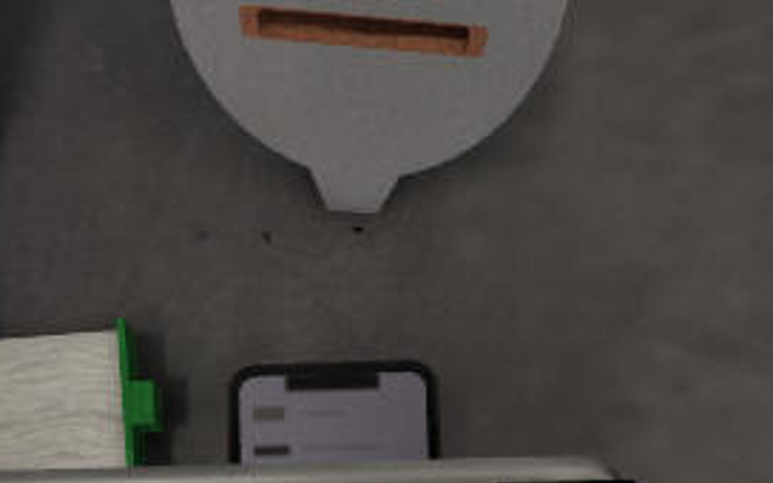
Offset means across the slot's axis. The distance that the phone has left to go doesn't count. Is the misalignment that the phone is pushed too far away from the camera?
Yes
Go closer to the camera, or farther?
Closer.
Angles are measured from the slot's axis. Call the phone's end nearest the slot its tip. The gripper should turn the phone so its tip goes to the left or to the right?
So the tip goes to the right.
